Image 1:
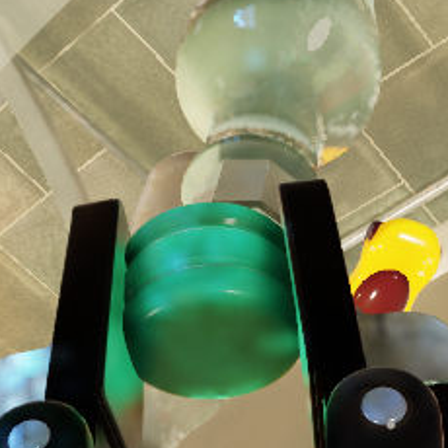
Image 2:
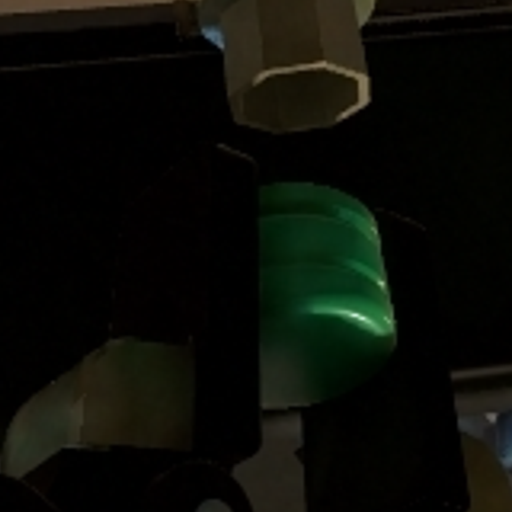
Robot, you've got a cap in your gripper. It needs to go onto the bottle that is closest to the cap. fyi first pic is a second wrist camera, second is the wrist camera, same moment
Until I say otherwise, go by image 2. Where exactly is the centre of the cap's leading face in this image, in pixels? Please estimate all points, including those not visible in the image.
(282, 240)

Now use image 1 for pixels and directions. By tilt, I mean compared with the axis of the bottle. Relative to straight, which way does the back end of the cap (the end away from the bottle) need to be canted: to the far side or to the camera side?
Camera side

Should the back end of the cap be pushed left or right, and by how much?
Left, 12°

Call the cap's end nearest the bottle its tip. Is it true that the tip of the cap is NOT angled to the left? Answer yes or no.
no

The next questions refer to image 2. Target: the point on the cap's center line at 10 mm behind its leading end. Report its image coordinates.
(289, 309)

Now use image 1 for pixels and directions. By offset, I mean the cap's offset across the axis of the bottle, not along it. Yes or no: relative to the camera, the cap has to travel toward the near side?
No

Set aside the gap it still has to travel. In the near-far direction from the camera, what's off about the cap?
It's too near the camera.

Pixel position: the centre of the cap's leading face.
(208, 263)

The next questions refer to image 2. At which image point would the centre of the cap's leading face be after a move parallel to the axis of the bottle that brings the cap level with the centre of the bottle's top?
(269, 130)

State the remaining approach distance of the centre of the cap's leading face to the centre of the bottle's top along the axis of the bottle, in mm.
16.2 mm

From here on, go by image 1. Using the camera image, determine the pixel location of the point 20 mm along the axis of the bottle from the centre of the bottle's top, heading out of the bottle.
(225, 327)

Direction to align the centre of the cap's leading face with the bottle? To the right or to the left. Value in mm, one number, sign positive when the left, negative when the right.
-4.6

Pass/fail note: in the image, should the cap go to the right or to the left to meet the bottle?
To the right

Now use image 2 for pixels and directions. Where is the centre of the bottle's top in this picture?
(299, 99)

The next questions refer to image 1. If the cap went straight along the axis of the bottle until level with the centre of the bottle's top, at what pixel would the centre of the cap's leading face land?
(224, 202)

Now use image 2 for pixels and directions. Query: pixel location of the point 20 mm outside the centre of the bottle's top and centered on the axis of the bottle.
(319, 242)

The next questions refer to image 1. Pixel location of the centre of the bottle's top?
(242, 247)

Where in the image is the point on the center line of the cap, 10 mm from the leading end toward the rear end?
(211, 315)

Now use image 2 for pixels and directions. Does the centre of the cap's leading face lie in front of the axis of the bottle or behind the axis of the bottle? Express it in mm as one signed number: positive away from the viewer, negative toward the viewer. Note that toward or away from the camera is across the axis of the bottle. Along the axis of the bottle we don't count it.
8.3

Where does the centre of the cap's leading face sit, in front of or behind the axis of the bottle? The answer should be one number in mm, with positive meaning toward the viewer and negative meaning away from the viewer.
-8.3
